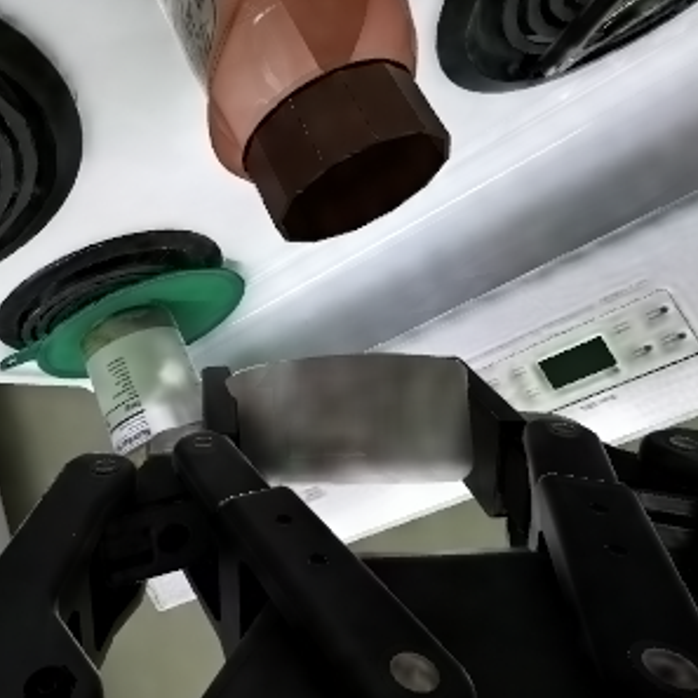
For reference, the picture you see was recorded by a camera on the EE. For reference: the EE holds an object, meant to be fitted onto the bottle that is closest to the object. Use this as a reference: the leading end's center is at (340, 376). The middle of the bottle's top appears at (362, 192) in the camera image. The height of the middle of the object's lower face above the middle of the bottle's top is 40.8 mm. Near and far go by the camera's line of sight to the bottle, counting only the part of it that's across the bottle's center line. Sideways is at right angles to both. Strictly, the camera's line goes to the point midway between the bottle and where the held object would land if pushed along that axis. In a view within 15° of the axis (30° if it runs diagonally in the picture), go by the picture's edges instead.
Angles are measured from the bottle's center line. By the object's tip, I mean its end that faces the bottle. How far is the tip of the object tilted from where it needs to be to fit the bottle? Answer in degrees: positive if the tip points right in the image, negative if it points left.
+19°

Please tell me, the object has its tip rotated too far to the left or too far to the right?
Too far to the right.

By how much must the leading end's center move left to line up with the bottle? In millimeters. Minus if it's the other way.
-24.7

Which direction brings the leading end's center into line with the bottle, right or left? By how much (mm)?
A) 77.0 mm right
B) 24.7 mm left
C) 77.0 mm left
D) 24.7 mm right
D

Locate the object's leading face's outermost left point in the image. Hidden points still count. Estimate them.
(230, 385)

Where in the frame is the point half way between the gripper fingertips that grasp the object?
(325, 389)

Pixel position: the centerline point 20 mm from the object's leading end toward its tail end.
(349, 464)

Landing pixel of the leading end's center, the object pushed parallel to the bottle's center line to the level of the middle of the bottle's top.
(271, 232)

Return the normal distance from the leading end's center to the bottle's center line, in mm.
25.0 mm
